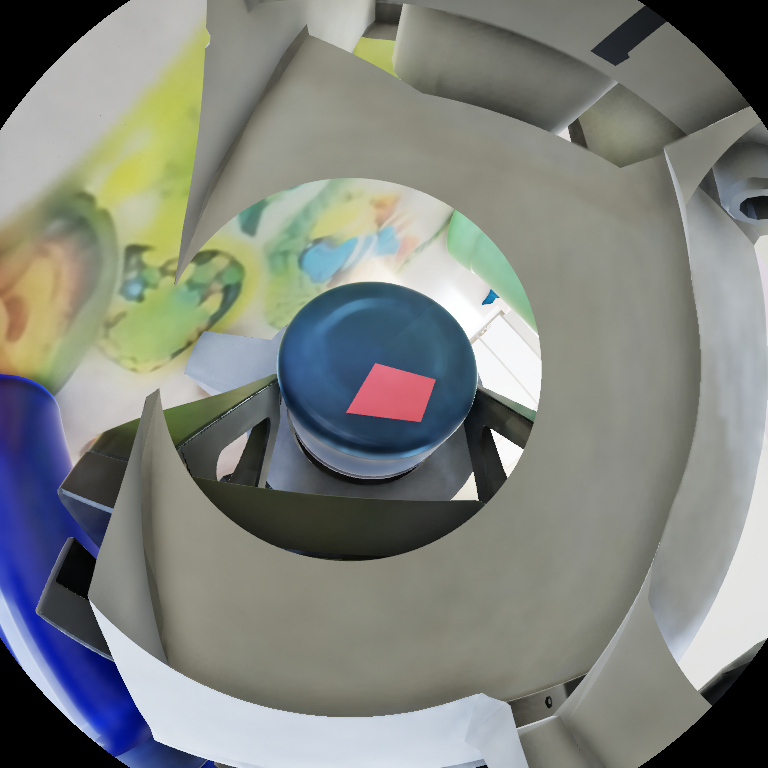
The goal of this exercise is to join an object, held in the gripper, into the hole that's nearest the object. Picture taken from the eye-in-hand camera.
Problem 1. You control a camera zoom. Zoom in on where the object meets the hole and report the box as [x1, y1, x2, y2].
[220, 260, 500, 540]
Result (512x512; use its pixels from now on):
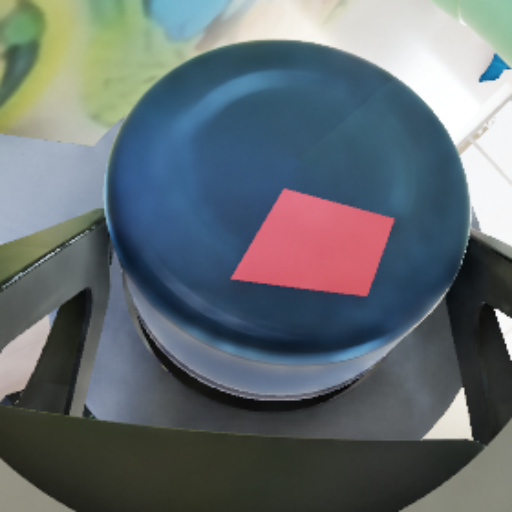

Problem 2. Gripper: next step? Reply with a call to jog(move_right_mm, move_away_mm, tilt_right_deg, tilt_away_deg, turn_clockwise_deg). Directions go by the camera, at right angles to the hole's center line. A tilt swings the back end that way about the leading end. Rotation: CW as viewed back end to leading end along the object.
jog(-0.6, 0.6, -1, -9, 0)

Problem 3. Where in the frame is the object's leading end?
(274, 255)

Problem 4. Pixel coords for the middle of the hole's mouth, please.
(271, 260)

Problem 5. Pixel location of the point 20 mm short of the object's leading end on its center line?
(284, 214)

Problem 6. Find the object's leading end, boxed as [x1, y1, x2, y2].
[126, 136, 415, 400]

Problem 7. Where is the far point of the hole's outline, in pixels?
(296, 130)

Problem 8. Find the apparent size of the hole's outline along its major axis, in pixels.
295

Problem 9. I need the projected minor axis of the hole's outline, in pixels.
282

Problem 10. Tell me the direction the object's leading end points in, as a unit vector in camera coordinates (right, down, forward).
[-0.15, 0.47, 0.87]

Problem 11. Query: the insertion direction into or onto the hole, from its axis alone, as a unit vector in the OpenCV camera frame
[-0.10, 0.34, 0.93]

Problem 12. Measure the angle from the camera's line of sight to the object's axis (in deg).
26

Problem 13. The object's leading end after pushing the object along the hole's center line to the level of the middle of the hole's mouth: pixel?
(272, 262)

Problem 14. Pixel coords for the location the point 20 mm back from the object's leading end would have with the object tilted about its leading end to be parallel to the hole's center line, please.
(279, 227)

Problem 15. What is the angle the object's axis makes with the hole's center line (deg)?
9
